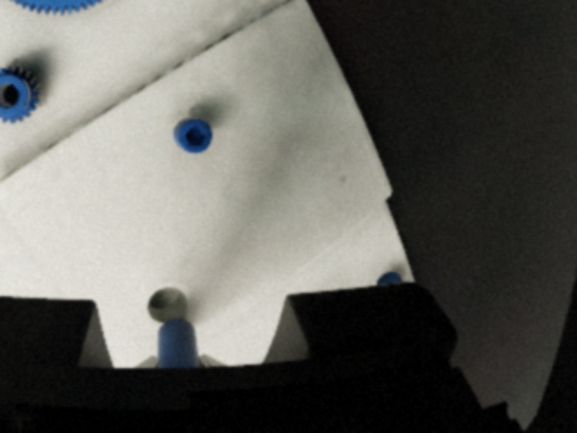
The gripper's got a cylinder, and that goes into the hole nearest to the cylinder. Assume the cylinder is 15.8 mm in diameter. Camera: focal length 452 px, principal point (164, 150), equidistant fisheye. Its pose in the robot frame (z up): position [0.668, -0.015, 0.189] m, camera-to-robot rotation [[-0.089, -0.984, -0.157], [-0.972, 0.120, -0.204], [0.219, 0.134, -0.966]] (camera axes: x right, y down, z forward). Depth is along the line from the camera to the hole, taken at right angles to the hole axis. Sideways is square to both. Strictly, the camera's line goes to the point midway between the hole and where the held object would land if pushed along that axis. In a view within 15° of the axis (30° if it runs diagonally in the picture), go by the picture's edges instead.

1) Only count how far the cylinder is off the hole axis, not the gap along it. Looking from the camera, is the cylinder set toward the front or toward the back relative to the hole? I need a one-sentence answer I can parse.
It is set toward the back.

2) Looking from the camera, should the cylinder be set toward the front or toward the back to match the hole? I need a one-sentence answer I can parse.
It should be set toward the front.

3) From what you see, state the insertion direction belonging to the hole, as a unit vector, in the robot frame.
[0.00, 0.00, -1.00]

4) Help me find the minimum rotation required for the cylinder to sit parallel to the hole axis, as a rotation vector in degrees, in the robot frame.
[13, -1, 0]

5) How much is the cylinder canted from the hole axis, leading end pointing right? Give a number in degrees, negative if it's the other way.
+12

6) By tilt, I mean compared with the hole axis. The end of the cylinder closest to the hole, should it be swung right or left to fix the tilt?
It should be swung left.

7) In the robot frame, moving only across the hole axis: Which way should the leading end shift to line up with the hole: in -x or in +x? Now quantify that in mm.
+x, 10 mm

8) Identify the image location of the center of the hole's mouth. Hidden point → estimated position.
(167, 305)

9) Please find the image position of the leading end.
(176, 334)

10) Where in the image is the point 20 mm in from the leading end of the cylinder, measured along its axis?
(177, 360)

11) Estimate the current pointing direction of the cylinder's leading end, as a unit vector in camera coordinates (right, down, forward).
[0.00, -0.14, 0.99]

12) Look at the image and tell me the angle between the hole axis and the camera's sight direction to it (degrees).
30 degrees

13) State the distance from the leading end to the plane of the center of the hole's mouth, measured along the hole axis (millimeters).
8 mm

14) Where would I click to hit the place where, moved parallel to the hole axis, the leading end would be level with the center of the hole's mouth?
(172, 325)

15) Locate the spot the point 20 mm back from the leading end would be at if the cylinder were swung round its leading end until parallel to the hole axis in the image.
(189, 359)

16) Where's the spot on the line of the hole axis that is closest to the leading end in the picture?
(172, 314)

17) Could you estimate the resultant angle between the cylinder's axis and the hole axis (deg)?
13 degrees
